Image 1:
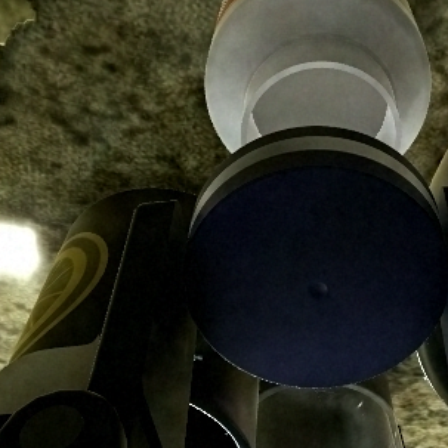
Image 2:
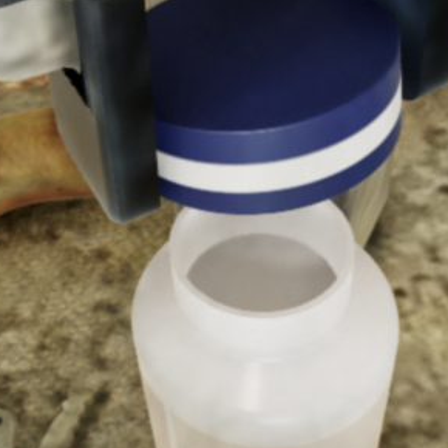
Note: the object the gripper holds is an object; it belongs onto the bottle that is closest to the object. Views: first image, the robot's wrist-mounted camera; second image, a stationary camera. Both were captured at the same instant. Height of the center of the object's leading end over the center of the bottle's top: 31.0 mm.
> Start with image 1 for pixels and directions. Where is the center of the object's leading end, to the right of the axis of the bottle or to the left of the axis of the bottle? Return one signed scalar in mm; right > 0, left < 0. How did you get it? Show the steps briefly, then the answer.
Leading end at x=316, y=243, bottle at x=321, y=139
Gap along the axis ≈ 31.0 mm
Pushed straight on, it lands at x=312, y=149
Its miss has a component of 9.1 px left
Scale that way ≈ 5.07 px/mm
Offset = 9.1 / 5.07 = 1.8 mm
Answer: -1.8
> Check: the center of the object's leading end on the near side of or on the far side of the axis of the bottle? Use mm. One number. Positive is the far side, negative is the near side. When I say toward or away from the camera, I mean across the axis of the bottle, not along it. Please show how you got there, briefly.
Image 1: leading end at x=316, y=243, bottle at x=321, y=139
Image 2: leading end at x=254, y=121, bottle at x=259, y=242
Let g be the gap along the axis, d the offset away from image 1's camera, and s the offset to the right in image 1
s ≈ -1.8 mm
In image 1 it looks 16.4 mm out along the axis: 0.47 g + 0.88 d + 0.01 s = 16.4
In image 2 it looks 17.5 mm out along the axis: 0.63 g - 0.67 d + 0.4 s = 17.5
Solving: g = 31.1 mm, d = 2.0 mm
Answer: 2.0
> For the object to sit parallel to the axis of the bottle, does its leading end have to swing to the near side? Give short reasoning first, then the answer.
If it were straight, the object would be seen about 37° from end-on
It's seen about 31° from end-on
Its rear end leans 37 - 31 = 6° to the near side, so its leading end points to the far side
Answer: Yes
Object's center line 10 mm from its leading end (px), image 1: x=317, y=277
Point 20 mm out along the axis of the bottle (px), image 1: x=324, y=195
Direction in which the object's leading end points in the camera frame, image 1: [-0.04, -0.54, 0.84]
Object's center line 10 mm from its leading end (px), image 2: x=249, y=64
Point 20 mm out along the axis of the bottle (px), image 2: x=258, y=161
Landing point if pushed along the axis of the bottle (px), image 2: x=256, y=254
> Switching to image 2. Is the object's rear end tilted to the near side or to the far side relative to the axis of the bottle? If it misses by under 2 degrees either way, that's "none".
Far side
